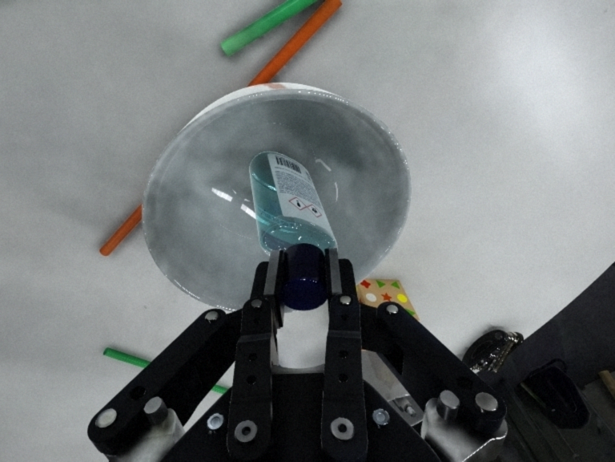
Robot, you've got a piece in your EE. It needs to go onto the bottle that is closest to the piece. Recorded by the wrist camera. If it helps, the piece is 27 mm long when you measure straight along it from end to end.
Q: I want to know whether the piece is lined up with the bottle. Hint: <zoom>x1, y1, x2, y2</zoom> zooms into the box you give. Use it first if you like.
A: <zoom>260, 220, 360, 320</zoom>
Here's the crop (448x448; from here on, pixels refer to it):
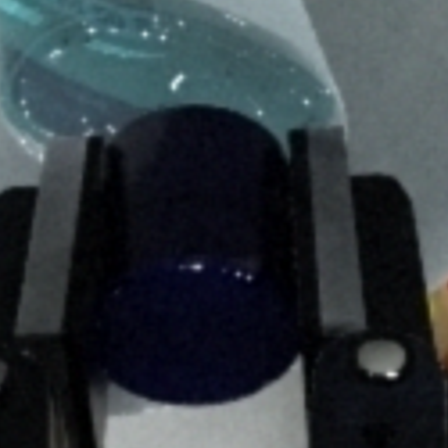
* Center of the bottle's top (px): [187, 145]
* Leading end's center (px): [193, 174]
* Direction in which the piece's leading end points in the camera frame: [-0.01, -0.64, 0.77]
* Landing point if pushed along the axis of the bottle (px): [186, 148]
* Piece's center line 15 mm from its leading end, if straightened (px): [218, 263]
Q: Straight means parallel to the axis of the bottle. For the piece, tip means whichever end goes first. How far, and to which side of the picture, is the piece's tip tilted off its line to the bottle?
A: 11° to the right
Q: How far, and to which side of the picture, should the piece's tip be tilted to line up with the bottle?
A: 11° to the left
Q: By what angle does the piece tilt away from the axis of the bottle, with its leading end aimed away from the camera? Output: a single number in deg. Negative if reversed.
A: 2
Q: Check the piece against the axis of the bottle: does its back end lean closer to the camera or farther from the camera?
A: Closer
